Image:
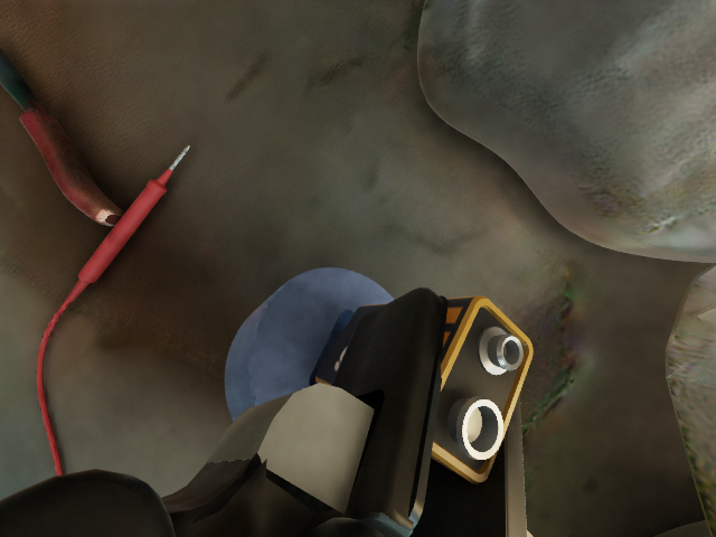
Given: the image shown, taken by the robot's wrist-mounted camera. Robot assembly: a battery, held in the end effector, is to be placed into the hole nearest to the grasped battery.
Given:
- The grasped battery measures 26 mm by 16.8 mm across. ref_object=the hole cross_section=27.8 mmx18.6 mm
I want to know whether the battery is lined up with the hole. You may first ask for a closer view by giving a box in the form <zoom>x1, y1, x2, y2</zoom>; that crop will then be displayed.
<zoom>220, 170, 510, 460</zoom>
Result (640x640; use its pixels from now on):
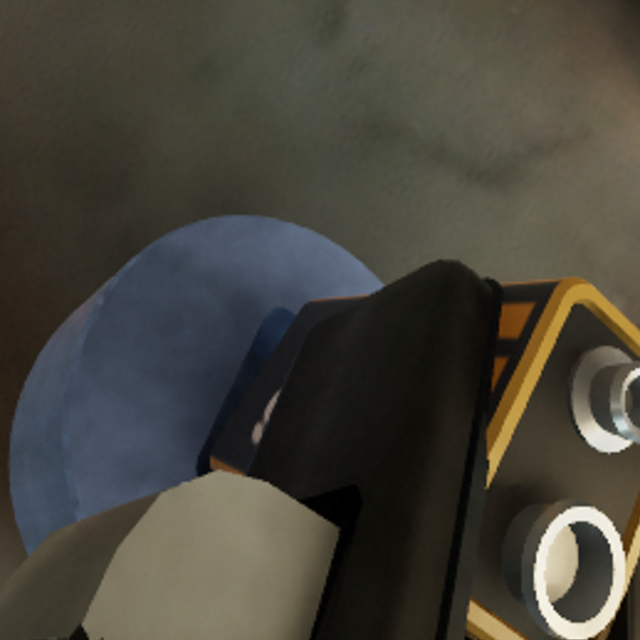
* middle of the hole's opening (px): [288, 416]
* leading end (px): [306, 409]
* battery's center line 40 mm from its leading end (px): [530, 462]
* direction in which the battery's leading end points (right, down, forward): [-0.44, 0.14, 0.89]
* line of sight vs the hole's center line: 34°
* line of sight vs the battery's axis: 27°
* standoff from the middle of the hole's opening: 0.0052 m
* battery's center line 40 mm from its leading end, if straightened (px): [560, 330]
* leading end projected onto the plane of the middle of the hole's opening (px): [284, 415]
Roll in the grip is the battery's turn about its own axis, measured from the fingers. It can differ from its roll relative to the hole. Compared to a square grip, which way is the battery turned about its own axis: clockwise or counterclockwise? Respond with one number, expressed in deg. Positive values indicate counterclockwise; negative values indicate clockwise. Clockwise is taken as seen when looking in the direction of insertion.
2
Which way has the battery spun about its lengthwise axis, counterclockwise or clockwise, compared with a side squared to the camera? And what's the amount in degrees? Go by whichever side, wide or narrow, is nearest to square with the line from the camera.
clockwise, 21°
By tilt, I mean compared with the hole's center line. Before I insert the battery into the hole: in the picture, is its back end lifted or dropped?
Dropped
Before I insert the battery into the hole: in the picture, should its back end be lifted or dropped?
Lifted
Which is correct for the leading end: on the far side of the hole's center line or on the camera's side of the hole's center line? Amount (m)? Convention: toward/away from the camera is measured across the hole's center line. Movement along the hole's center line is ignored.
camera's side, 0.0005 m
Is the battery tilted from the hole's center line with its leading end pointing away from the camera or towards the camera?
away
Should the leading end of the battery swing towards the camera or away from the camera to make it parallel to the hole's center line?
towards
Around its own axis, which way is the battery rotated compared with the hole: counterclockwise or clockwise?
clockwise
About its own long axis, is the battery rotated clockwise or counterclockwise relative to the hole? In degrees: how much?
clockwise, 2°
